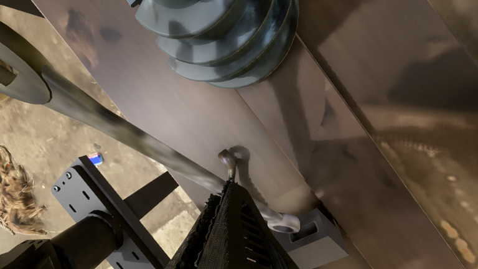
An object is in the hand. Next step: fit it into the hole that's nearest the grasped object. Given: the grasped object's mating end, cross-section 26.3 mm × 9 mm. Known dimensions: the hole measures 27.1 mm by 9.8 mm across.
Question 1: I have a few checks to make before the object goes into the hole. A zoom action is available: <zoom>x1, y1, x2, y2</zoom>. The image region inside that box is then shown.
<zoom>240, 169, 340, 269</zoom>
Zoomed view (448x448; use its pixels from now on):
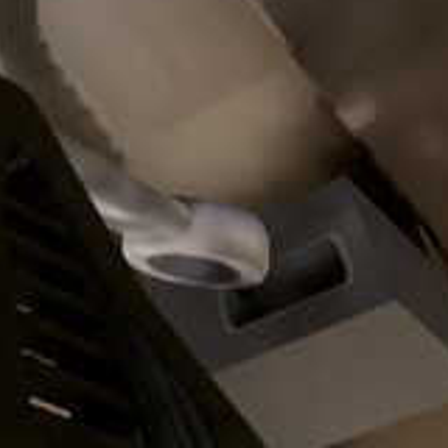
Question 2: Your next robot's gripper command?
Swing the object's rear end 6° up in the image and 3° away from the camera, pivoting on its leading end. Twist it 21° counterclockwise, as seen from its rear end. Move the object 3.3 mm up in the image and 0.8 mm away from the camera. Then guide it straight in.
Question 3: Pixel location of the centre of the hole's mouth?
[282, 283]
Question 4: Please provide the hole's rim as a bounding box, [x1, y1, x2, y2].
[220, 234, 350, 331]
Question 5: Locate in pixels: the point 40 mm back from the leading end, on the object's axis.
[104, 192]
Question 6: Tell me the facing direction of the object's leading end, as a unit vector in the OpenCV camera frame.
[0.69, 0.55, 0.47]
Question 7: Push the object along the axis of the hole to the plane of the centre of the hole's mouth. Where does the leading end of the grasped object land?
[275, 299]
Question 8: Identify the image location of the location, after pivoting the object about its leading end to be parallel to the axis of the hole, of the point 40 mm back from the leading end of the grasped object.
[110, 164]
